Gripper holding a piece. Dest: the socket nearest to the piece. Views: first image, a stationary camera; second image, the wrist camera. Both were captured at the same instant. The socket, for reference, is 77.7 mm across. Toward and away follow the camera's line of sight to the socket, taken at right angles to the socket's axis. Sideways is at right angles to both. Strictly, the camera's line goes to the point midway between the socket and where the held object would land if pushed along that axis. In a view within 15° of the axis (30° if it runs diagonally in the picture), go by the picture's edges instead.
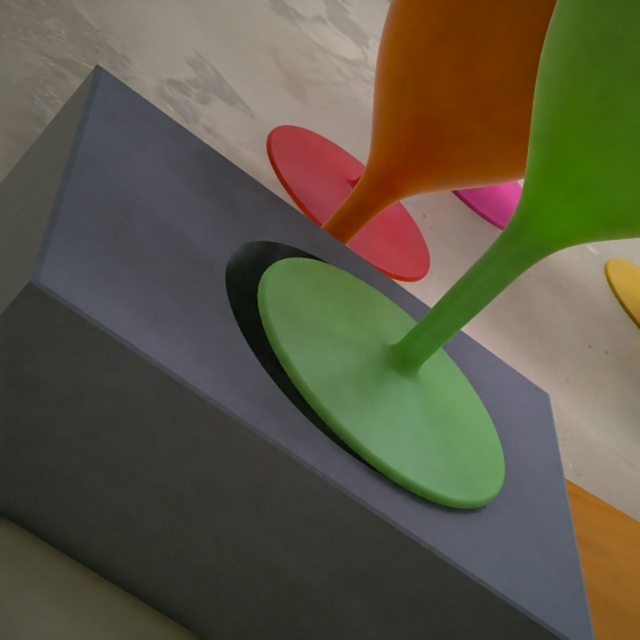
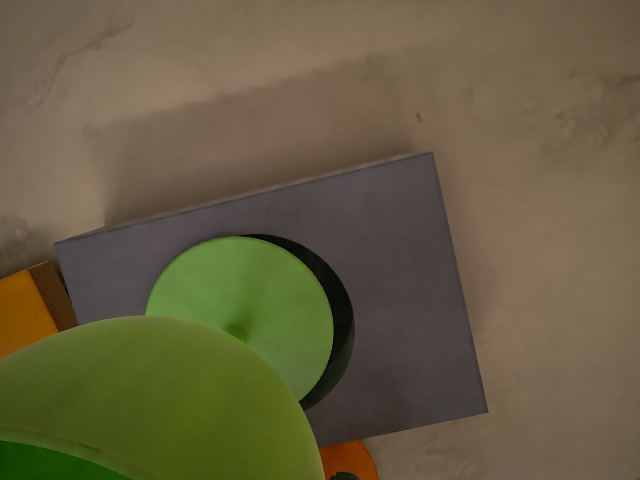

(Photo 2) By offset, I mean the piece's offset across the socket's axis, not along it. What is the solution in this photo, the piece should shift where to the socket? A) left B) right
B
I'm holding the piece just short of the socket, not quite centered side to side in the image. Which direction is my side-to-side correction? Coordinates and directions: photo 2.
Rightward.
